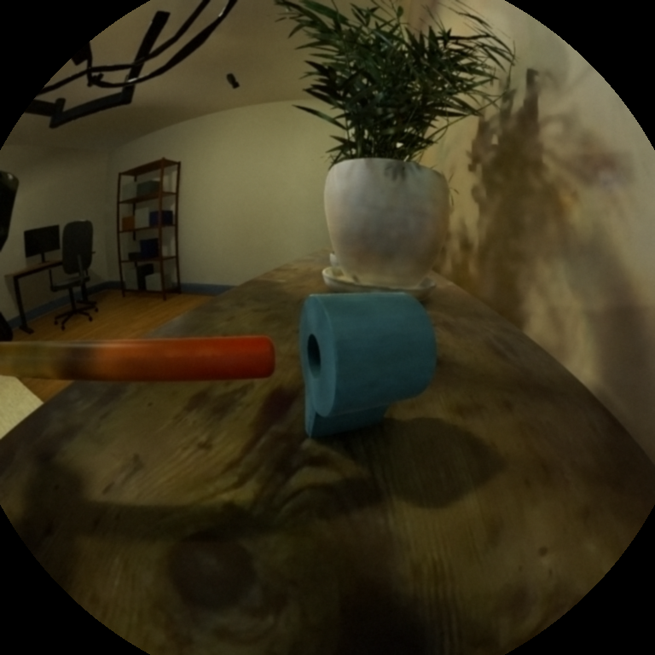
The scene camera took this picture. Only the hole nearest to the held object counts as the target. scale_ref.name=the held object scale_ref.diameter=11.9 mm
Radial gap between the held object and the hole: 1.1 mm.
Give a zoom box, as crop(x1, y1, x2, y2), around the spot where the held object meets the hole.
crop(100, 200, 370, 470)
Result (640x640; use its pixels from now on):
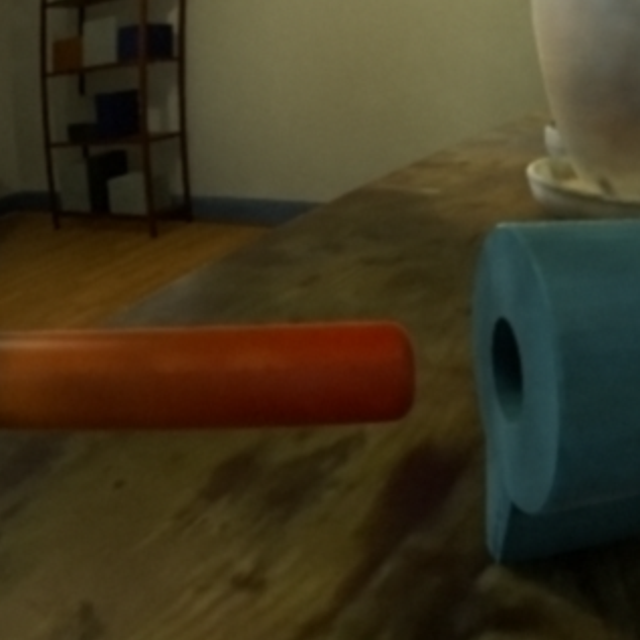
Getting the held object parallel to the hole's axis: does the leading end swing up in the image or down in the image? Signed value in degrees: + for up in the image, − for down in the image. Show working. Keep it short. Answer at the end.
Leading end at [412, 370]
50 mm back along its center line: [24, 381]
If it were straight, that would be at [28, 399]
The difference has a component of 18.1 px up in the image
At about 8.26 px/mm, that's 18.1 / 8.26 = 2.2 mm
Its tail end leans asin(2.2 / 50) = 3° that way, so its leading end points down in the image
So: 3
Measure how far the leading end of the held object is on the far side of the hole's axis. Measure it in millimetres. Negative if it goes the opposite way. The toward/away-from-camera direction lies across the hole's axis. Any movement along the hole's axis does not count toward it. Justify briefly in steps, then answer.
Leading end at [412, 370], hole at [506, 370]
Gap along the axis ≈ 12.4 mm
Pushed straight in, it lands at [511, 360]
Its miss has a component of 6.4 px towards the camera
Scale that way ≈ 2.15 px/mm
Offset = 6.4 / 2.15 = 3.0 mm
So: -3.0
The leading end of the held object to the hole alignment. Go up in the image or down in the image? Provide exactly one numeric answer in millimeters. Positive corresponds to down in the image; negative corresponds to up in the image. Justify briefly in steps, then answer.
Leading end at [412, 370], hole at [506, 370]
Gap along the axis ≈ 12.4 mm
Pushed straight in, it lands at [511, 360]
Its miss has a component of 9.6 px up in the image
Scale that way ≈ 7.88 px/mm
Offset = 9.6 / 7.88 = 1.2 mm
So: 1.2
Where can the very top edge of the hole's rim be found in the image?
[500, 316]
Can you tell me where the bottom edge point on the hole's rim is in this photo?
[512, 425]
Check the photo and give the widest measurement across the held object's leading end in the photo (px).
92
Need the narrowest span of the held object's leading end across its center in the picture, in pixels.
12
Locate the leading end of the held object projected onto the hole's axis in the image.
[411, 380]
